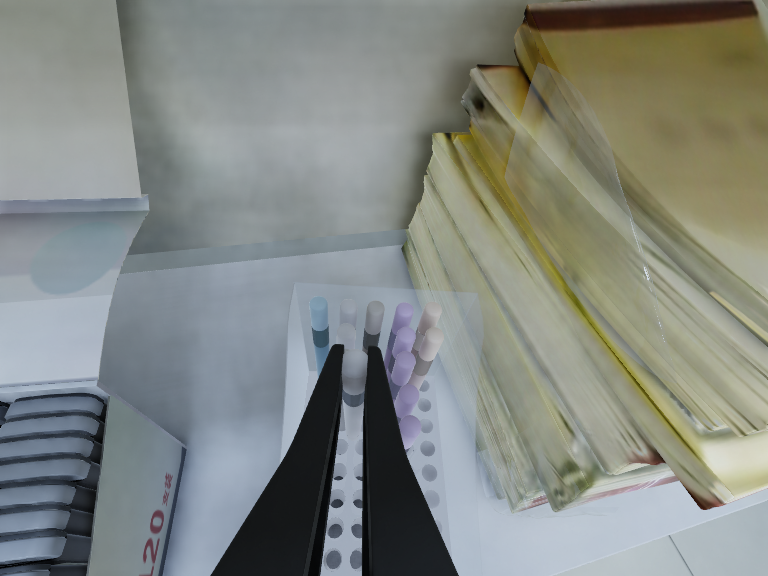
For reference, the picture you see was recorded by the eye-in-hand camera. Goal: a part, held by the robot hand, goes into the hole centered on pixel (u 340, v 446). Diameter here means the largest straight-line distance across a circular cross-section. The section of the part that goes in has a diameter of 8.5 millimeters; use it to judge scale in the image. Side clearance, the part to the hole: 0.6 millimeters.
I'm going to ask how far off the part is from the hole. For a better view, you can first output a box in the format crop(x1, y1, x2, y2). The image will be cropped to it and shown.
crop(330, 390, 430, 490)
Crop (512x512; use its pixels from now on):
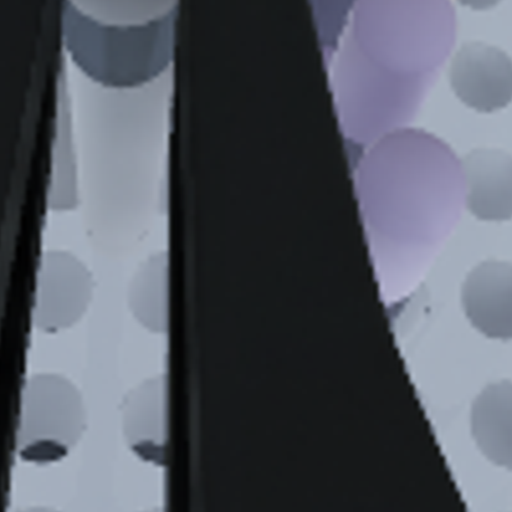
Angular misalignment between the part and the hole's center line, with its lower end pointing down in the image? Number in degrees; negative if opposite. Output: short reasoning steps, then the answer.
Lower end at [118, 222]
50 mm back along its center line: [120, 146]
If it were straight, that would be at [134, 76]
The difference has a component of 68.8 px down in the image
At about 10.52 px/mm, that's 68.8 / 10.52 = 6.5 mm
Its top leans asin(6.5 / 50) = 7° that way, so its lower end points up in the image
So: -7
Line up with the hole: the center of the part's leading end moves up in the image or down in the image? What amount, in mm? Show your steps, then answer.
Lower end at [118, 222], hole at [52, 288]
Gap along the axis ≈ 8.1 mm
Pushed straight in, it lands at [115, 241]
Its miss has a component of 49.5 px up in the image
Scale that way ≈ 8.76 px/mm
Offset = 49.5 / 8.76 = 5.7 mm
So: down, 5.7 mm
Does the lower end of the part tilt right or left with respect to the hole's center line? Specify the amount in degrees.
right, 1°
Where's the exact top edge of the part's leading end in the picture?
[120, 184]
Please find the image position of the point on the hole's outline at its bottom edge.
[49, 332]
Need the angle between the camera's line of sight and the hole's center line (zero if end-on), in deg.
13°
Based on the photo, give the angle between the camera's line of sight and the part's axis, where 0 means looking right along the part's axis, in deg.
8°
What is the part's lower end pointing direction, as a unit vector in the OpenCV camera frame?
[-0.08, 0.50, 0.86]
